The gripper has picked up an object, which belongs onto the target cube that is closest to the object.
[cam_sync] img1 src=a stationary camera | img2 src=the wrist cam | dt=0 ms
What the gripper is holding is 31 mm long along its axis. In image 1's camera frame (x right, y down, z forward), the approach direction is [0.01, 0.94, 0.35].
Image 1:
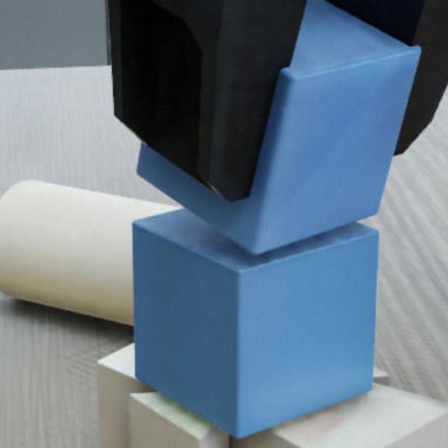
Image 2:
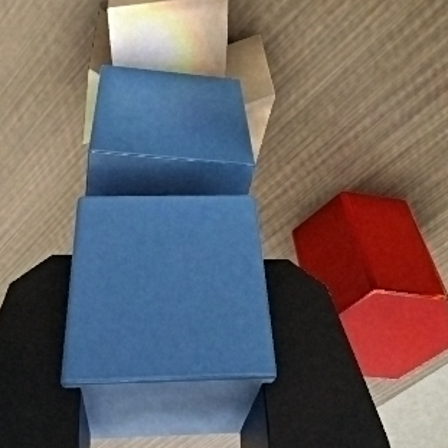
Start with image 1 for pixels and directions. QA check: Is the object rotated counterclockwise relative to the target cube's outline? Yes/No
Yes
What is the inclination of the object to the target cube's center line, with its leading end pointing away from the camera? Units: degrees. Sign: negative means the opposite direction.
10
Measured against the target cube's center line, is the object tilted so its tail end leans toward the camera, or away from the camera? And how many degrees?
toward, 10 degrees
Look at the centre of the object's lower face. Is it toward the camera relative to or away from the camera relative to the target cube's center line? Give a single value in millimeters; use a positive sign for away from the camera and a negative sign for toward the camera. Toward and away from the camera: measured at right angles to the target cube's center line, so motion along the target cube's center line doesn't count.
0.2
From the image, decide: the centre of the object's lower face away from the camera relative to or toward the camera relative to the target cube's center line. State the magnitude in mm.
away, 0.2 mm
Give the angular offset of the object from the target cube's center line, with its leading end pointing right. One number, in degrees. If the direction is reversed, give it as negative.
-11
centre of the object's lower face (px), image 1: [257, 194]
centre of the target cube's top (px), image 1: [254, 224]
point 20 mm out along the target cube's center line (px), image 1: [254, 108]
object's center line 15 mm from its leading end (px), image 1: [274, 114]
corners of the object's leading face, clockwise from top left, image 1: [132, 173], [259, 140], [379, 215], [253, 257]
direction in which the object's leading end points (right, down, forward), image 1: [-0.18, 0.85, 0.50]
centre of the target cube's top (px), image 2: [163, 217]
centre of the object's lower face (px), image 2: [166, 237]
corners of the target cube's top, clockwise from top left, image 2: [87, 148], [257, 165], [228, 275], [79, 265]
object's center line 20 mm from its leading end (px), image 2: [167, 343]
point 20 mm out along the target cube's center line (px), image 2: [163, 301]
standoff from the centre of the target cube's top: 5.1 mm
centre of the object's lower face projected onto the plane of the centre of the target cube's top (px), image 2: [166, 218]
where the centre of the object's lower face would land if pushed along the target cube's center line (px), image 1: [257, 223]
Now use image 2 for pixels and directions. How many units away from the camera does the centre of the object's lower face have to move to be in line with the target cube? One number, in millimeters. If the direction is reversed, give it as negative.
-0.2
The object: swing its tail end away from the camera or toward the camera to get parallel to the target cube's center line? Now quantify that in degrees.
toward, 15 degrees
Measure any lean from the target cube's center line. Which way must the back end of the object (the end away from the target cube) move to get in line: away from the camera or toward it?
Toward it
